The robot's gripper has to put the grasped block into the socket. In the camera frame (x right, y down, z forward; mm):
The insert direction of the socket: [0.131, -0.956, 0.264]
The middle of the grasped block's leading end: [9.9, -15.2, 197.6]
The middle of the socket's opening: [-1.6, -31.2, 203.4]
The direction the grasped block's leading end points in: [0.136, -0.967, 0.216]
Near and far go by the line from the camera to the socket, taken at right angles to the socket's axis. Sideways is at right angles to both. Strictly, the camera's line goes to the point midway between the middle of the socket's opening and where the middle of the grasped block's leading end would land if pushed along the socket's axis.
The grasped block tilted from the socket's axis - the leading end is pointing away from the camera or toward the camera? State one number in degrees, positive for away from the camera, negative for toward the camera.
-3
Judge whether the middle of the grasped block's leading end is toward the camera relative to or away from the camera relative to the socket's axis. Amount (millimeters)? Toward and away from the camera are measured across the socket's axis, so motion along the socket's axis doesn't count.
2 mm toward
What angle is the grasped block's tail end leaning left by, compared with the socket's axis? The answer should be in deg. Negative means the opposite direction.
0
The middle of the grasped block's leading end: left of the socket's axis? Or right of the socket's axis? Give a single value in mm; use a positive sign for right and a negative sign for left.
14
